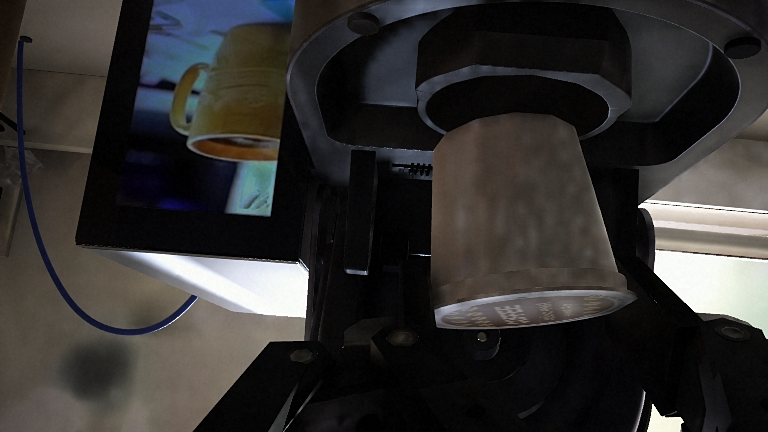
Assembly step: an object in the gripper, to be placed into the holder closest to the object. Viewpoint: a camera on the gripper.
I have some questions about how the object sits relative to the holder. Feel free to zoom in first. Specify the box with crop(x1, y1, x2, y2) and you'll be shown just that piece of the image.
crop(370, 0, 720, 350)
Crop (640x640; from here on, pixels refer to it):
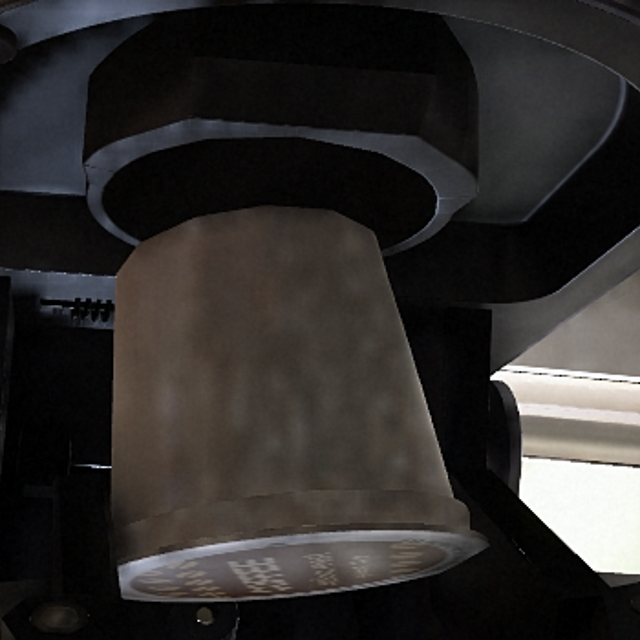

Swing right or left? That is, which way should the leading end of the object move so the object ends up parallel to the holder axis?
right

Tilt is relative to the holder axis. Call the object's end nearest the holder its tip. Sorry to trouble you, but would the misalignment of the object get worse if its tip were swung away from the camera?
Yes

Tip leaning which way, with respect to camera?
Away from the camera.

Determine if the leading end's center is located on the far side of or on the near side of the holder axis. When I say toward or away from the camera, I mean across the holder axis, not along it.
far side

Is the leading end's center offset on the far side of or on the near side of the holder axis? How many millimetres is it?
far side, 2.1 mm

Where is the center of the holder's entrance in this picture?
[265, 206]

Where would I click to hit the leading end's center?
[245, 261]

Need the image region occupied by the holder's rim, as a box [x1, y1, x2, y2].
[103, 132, 435, 264]

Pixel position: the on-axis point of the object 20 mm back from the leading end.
[262, 395]

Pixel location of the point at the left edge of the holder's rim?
[103, 206]

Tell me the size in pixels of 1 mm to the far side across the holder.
2.9

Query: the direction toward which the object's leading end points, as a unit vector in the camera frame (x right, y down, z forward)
[-0.06, -0.95, 0.31]

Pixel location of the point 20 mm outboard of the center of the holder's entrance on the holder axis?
[261, 341]

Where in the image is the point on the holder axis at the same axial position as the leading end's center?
[263, 256]

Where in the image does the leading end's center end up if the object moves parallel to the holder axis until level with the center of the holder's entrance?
[246, 212]
